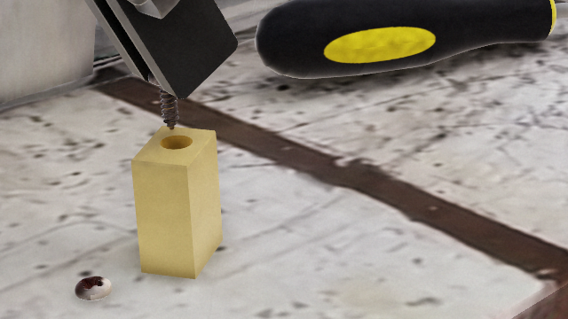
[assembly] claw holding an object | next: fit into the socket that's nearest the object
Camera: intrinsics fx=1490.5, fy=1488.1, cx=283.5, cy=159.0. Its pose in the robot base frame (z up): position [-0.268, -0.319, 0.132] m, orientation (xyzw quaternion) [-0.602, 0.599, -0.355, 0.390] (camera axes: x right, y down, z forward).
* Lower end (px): (171, 128)
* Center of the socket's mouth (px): (176, 142)
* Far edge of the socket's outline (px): (175, 135)
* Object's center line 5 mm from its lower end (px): (170, 111)
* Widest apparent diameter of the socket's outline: 33 px
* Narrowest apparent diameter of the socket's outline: 14 px
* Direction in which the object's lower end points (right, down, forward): [0.04, 0.89, 0.45]
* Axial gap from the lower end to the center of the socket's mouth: 1.0 mm
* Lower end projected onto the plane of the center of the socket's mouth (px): (172, 132)
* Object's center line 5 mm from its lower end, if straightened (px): (170, 111)

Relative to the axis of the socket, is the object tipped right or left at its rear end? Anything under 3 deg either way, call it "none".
none

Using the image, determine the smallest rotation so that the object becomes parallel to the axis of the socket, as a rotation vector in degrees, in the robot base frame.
[0, 1, 0]

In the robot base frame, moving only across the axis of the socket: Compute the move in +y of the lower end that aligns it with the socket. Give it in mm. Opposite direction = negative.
-1.6

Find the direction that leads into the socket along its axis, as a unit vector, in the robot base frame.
[0.00, 0.00, -1.00]

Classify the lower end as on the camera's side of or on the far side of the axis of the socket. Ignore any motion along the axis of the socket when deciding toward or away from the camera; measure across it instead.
Far side
